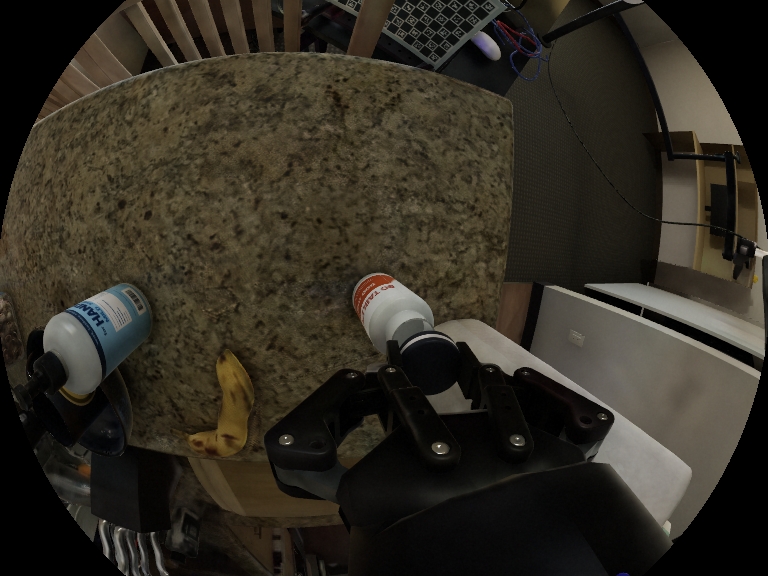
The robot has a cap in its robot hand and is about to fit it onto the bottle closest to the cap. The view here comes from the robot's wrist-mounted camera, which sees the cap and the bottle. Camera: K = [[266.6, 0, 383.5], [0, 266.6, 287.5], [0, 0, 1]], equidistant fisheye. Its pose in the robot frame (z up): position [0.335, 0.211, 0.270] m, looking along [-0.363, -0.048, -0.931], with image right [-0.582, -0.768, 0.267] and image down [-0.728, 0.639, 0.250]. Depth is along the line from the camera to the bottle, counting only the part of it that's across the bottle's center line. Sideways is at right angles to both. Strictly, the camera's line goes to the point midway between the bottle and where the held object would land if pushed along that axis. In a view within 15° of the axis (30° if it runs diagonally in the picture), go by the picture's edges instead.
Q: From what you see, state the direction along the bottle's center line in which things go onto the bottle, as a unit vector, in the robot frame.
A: [0.00, 0.00, -1.00]
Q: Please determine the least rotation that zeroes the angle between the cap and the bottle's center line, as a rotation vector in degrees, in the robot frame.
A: [12, -8, 0]
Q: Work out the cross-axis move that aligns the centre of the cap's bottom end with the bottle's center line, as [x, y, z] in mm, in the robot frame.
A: [8.2, -1.0, 0.0]
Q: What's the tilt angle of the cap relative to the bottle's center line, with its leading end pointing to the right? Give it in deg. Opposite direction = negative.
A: 12
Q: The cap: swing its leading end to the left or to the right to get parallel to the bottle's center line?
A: left
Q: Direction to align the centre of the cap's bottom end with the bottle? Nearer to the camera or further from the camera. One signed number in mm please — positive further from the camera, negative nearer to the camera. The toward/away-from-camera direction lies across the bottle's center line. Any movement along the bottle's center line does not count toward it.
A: -8.2
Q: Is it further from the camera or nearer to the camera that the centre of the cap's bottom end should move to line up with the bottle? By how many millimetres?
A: nearer, 8.2 mm
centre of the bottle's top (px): (414, 340)
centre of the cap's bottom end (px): (427, 358)
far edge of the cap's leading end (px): (443, 377)
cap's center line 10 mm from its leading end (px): (430, 366)
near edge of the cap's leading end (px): (409, 336)
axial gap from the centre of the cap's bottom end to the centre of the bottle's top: 13.7 mm
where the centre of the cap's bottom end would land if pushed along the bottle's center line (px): (419, 348)
